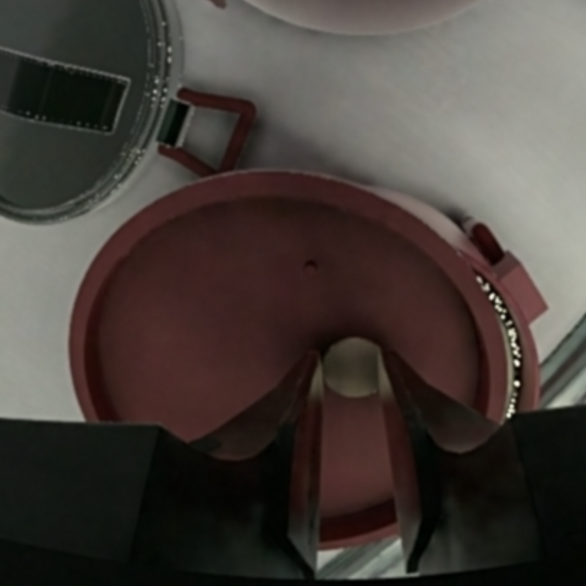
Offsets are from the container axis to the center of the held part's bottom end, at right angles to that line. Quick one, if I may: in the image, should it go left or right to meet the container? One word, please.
right
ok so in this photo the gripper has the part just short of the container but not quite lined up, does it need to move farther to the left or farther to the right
farther to the right
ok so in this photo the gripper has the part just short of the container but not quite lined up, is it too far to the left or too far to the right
too far to the left
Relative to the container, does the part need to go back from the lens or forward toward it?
Back from the lens, 12.7 mm.
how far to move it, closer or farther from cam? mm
farther, 12.7 mm
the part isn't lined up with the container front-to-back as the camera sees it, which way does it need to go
back, away from the camera
